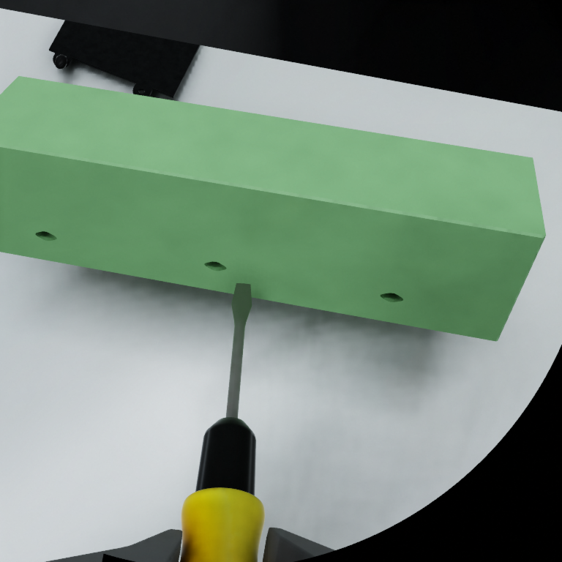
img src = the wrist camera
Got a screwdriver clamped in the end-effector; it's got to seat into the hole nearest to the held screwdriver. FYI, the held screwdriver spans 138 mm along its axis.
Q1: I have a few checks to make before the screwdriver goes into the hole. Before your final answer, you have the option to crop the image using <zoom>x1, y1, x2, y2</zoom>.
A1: <zoom>170, 200, 340, 370</zoom>
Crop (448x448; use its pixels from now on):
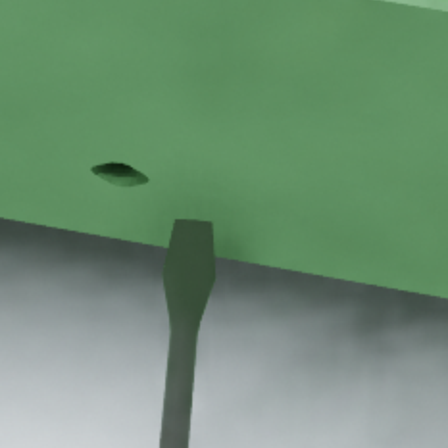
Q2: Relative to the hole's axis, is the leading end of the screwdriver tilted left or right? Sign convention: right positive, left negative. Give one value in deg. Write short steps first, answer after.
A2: Leading end at (193, 221)
20 mm back along its center line: (181, 366)
If it were straight, that would be at (149, 360)
The difference has a component of 31.6 px right
At about 10.19 px/mm, that's 31.6 / 10.19 = 3.1 mm
Its rear end leans asin(3.1 / 20) = 9° that way, so its leading end points left
Final answer: -9
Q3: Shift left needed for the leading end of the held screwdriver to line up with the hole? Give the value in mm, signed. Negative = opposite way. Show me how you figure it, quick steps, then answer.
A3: Leading end at (193, 221), hole at (120, 174)
Gap along the axis ≈ 7.6 mm
Pushed straight in, it lands at (208, 173)
Its miss has a component of 83.4 px right
Scale that way ≈ 9.11 px/mm
Offset = 83.4 / 9.11 = 9.2 mm
Final answer: 9.2
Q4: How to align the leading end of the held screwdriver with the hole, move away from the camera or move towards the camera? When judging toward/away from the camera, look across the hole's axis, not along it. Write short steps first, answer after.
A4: Leading end at (193, 221), hole at (120, 174)
Gap along the axis ≈ 7.6 mm
Pushed straight in, it lands at (208, 173)
Its miss has a component of 29.9 px towards the camera
Scale that way ≈ 6.48 px/mm
Offset = 29.9 / 6.48 = 4.6 mm
Final answer: Away
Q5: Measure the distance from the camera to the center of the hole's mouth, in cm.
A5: 19.6 cm
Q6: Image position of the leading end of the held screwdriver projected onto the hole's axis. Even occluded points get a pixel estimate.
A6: (102, 221)
